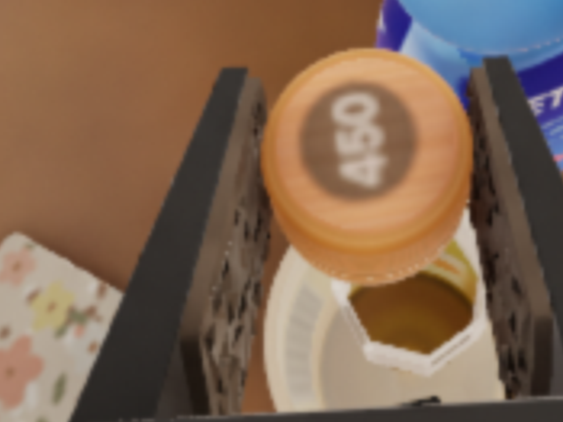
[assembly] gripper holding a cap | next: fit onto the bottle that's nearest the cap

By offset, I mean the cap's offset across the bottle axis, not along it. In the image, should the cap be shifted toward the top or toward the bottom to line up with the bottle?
Toward the bottom

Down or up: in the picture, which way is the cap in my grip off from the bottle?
up

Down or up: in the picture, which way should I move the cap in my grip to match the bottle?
down

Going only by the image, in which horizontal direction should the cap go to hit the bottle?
Rightward

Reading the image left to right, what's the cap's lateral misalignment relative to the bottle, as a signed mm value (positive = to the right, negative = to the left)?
-6.9 mm

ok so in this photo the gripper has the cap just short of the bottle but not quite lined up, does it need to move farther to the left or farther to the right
farther to the right
